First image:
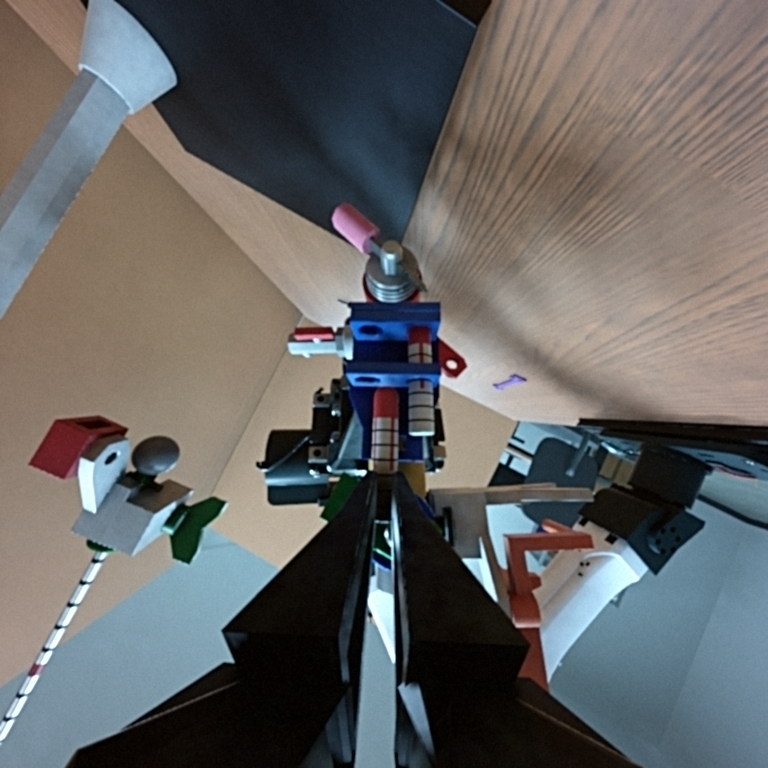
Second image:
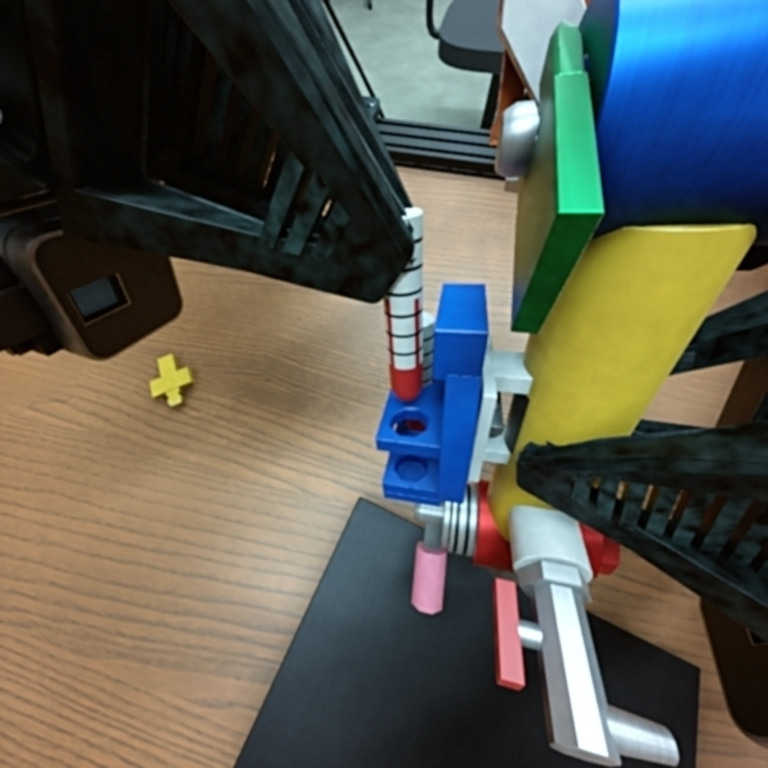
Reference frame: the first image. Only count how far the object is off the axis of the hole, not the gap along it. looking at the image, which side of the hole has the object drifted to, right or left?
right
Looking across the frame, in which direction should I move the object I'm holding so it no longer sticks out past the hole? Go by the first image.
To the left.
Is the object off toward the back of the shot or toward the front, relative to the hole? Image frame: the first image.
Toward the front
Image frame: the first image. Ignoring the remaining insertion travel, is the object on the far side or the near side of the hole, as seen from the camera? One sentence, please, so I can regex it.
It is on the near side.
